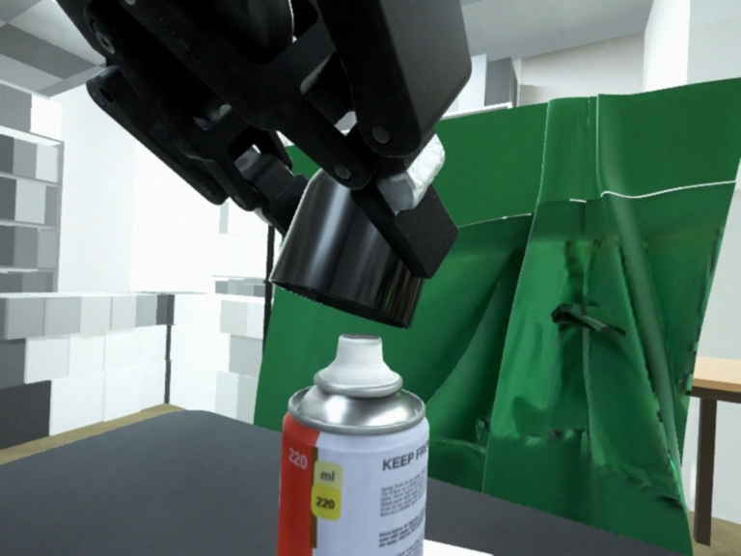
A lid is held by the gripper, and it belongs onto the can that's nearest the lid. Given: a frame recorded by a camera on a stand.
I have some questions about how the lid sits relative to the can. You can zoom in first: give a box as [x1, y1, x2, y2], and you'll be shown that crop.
[220, 140, 460, 380]
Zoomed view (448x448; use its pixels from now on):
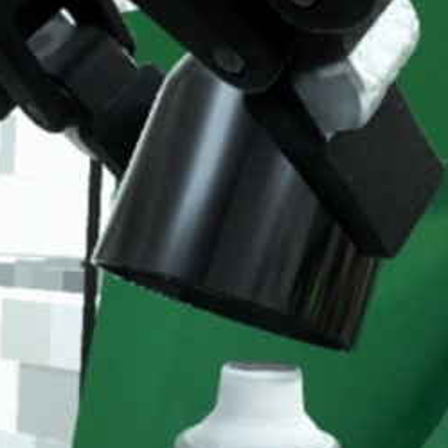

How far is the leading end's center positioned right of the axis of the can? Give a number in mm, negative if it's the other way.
-7.8

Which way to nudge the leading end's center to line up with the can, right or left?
right

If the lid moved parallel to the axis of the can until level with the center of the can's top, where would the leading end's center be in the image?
(221, 365)

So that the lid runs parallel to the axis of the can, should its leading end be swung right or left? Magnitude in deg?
right, 16.3°

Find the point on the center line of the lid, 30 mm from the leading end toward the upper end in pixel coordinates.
(273, 167)

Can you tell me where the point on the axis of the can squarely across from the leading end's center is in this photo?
(264, 310)

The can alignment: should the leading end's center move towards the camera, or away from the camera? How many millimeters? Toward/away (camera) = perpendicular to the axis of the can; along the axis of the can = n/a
Can't tell exactly from this view: probably between 1.0 mm towards and 9.0 mm away. I'd look again from closer, or from another side.

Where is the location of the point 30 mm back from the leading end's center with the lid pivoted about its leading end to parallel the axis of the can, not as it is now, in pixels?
(231, 154)

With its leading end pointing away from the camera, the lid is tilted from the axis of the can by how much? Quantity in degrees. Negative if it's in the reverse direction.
-9.2

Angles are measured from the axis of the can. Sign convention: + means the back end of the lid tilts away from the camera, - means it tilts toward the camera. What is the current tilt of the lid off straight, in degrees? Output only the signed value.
+9.2

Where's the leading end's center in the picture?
(224, 309)

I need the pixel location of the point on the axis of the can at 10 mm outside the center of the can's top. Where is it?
(264, 314)

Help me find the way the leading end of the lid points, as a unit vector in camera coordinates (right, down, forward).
[-0.32, 0.93, -0.17]
